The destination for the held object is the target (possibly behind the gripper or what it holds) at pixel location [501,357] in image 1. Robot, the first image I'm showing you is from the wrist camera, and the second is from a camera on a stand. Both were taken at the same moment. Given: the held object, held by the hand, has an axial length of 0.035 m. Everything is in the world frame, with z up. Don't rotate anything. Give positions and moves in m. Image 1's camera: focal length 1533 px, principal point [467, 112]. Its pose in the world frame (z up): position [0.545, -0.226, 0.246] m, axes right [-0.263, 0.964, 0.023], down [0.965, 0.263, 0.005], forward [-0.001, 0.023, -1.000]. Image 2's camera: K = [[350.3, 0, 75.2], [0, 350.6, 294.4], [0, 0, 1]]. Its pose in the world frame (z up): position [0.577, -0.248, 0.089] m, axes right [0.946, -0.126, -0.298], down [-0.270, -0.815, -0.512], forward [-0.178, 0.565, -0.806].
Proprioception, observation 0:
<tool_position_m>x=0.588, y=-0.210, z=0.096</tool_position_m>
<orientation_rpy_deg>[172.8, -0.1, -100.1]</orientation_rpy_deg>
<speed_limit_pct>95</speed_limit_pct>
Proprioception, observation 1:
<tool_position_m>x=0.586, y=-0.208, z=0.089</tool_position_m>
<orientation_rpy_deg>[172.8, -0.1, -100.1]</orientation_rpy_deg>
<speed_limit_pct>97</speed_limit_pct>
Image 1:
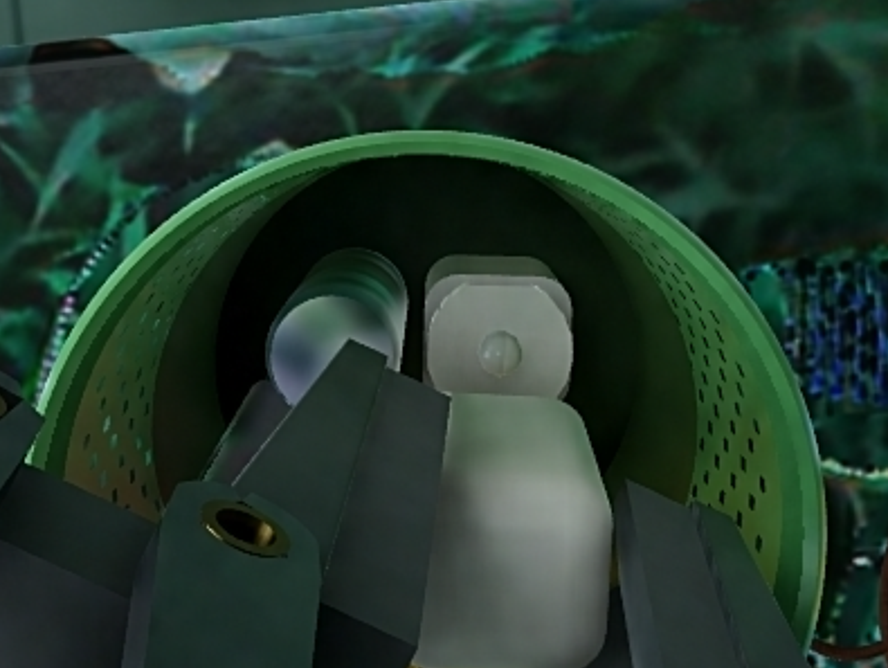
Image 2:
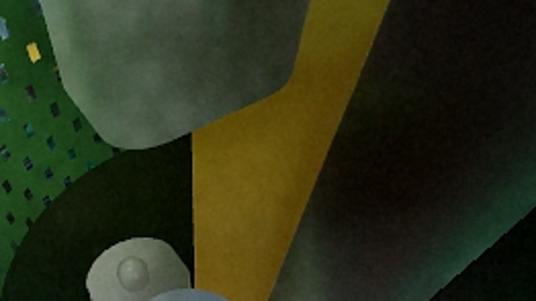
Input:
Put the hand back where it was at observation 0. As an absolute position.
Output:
x=0.588, y=-0.210, z=0.096
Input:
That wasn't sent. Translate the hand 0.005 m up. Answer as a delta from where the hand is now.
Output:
x=0.000, y=0.000, z=0.005
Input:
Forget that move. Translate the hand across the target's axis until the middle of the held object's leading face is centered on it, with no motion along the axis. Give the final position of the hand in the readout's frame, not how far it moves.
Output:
x=0.577, y=-0.208, z=0.089
